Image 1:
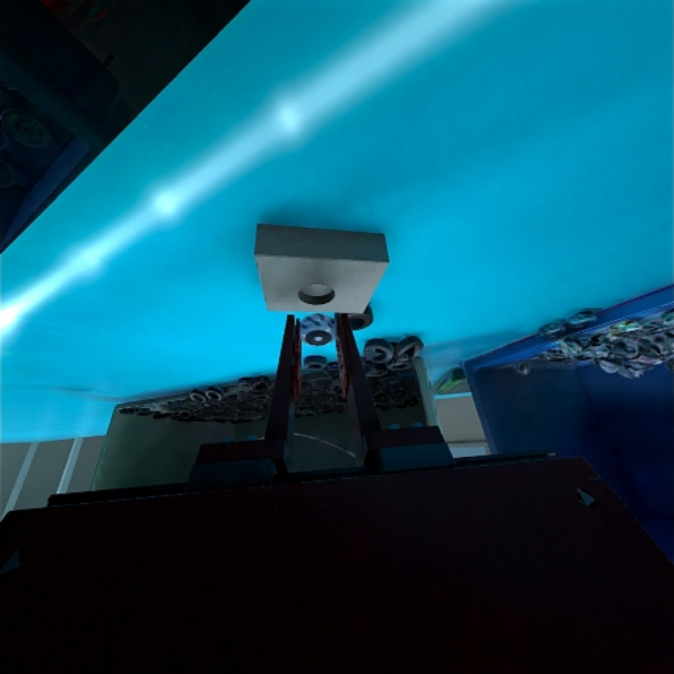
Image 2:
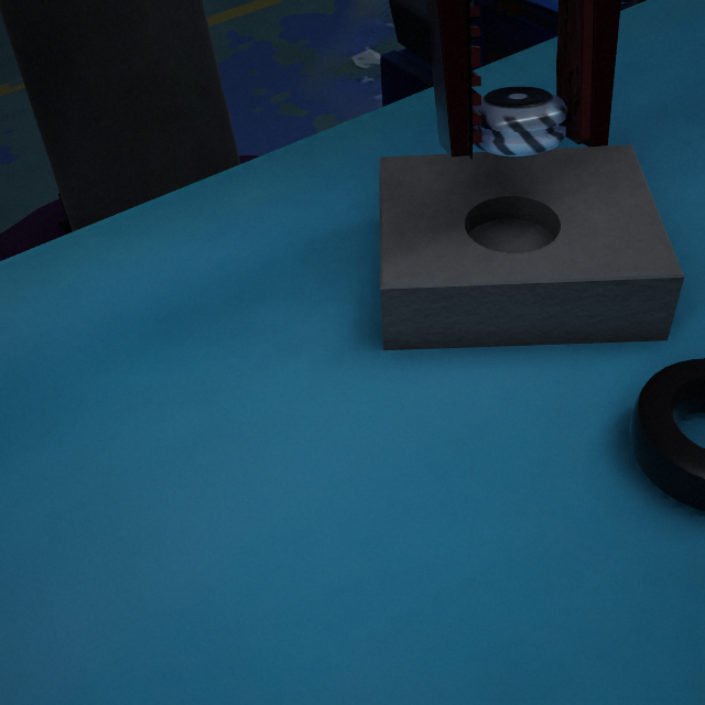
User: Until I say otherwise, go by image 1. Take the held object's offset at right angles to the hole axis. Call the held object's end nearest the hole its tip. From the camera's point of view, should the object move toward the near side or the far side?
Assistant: Toward the far side.

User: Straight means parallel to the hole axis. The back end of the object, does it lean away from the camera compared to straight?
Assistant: No

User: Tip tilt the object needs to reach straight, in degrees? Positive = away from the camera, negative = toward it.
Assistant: -12°
